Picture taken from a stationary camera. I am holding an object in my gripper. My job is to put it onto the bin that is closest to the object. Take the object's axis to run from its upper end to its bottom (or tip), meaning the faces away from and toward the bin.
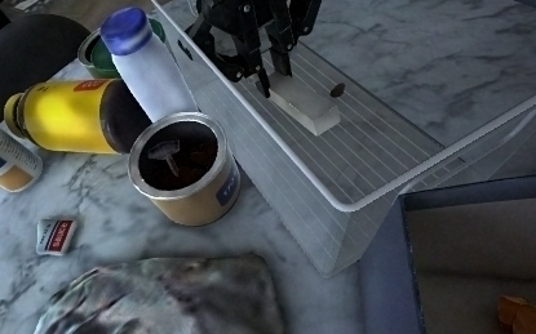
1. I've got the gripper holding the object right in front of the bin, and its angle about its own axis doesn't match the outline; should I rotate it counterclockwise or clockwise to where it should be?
Rotate it 2° counterclockwise.

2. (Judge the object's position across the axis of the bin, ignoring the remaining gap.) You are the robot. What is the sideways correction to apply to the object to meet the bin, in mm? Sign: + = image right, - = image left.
+4.5 mm

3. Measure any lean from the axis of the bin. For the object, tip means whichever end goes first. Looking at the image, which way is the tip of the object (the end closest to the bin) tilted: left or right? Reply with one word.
right

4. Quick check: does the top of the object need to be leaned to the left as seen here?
No.

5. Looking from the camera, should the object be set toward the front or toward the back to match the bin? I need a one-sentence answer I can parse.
It should be set toward the front.

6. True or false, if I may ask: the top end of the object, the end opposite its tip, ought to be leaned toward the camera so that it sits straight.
True
